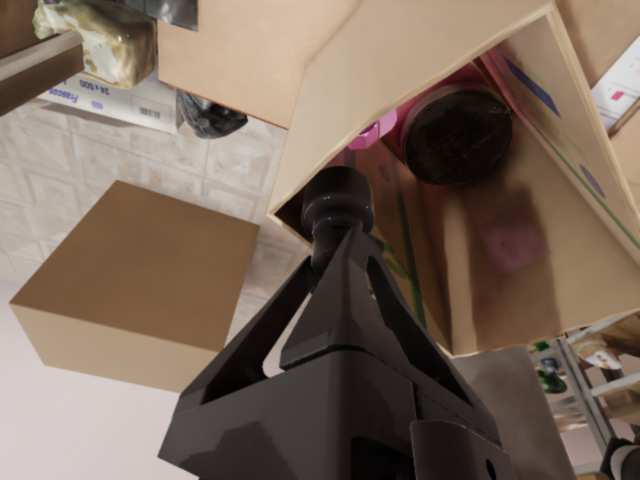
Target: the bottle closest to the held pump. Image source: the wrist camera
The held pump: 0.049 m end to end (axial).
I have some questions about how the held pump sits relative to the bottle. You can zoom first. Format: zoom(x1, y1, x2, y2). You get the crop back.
zoom(230, 80, 460, 310)
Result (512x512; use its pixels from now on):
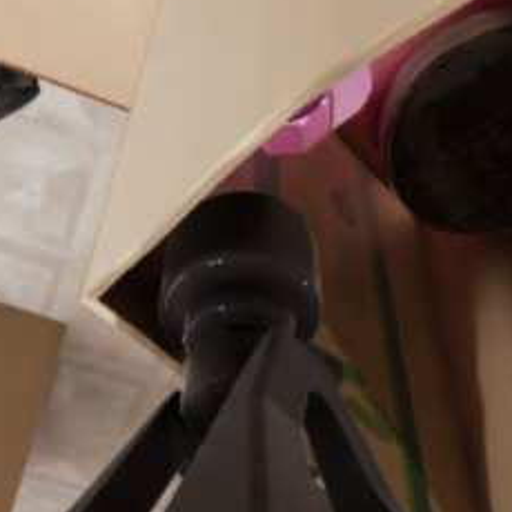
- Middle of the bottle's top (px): (285, 116)
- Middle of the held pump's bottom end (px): (242, 255)
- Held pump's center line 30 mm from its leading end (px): (238, 344)
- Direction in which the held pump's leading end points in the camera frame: [0.06, -0.71, 0.70]
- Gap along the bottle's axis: 65 mm
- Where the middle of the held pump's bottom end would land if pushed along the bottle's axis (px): (251, 121)
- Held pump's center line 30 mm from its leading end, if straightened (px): (236, 344)

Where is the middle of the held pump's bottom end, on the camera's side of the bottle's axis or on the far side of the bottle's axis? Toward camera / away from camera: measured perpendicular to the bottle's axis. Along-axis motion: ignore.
Far side

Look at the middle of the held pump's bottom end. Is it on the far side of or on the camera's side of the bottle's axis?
Far side

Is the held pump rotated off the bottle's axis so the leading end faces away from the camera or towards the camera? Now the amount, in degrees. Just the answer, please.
0°
